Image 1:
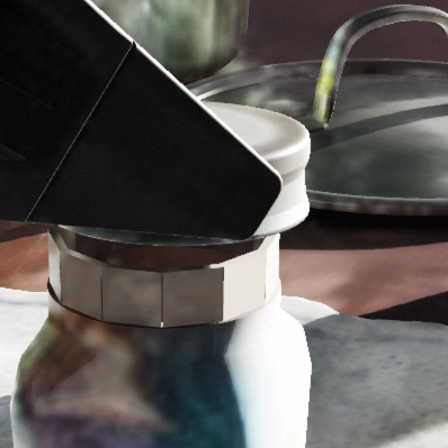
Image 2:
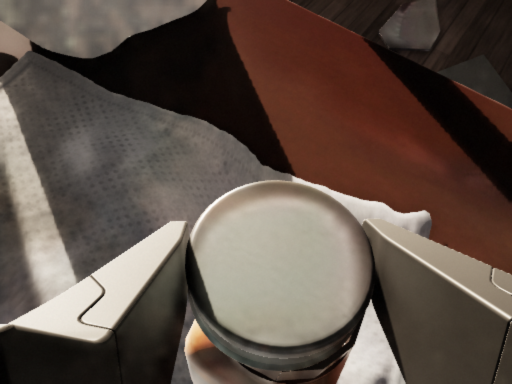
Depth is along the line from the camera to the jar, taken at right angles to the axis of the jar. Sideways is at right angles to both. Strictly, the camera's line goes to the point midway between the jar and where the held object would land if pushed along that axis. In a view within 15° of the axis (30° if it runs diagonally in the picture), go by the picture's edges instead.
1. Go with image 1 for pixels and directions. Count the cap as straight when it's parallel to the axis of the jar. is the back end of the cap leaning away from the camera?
yes
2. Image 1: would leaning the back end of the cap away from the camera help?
no
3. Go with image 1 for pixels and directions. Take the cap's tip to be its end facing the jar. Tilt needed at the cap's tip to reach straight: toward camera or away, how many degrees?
Away, 4°
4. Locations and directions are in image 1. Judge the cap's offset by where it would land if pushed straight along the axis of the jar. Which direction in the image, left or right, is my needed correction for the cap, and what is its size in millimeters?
Left, 2 mm
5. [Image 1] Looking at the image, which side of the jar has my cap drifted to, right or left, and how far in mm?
Right, 2 mm
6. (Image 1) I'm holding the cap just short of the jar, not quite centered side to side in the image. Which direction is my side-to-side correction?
Leftward.
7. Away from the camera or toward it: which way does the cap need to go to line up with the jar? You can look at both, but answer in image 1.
toward
